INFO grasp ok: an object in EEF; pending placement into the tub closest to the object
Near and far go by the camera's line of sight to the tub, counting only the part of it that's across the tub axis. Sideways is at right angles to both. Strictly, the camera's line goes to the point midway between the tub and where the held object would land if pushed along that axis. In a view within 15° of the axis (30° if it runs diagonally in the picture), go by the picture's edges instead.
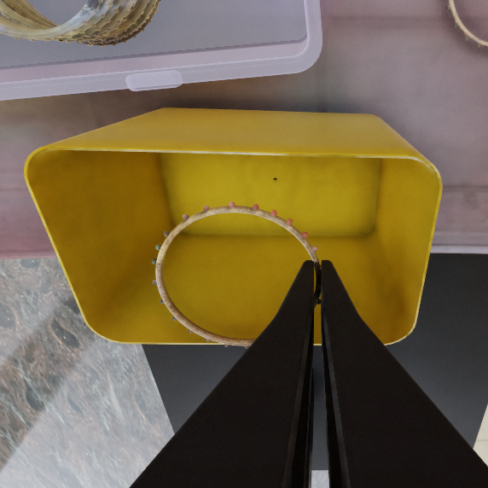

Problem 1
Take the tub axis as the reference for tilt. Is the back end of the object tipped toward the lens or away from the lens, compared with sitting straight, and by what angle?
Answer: Toward the lens, 6°
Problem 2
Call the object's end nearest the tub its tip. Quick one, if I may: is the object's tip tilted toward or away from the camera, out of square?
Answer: Away
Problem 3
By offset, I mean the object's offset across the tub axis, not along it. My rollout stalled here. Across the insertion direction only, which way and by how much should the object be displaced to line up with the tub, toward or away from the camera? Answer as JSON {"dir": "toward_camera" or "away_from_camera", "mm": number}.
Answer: {"dir": "toward_camera", "mm": 4.2}
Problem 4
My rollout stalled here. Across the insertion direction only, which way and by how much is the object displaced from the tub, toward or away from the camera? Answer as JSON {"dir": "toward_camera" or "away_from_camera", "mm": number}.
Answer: {"dir": "away_from_camera", "mm": 4.2}
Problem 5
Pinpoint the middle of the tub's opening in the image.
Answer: (245, 261)
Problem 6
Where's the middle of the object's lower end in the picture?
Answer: (241, 278)
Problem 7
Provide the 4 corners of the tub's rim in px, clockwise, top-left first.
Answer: (18, 147), (444, 158), (408, 343), (94, 339)
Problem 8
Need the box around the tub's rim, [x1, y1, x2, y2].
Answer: [18, 147, 444, 343]
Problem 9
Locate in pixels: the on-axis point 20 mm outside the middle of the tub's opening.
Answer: (229, 308)
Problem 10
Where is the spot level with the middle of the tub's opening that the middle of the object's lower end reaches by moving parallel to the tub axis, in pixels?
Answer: (243, 271)
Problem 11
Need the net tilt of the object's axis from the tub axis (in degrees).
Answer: 6°
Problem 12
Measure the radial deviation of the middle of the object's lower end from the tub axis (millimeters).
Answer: 4.2 mm
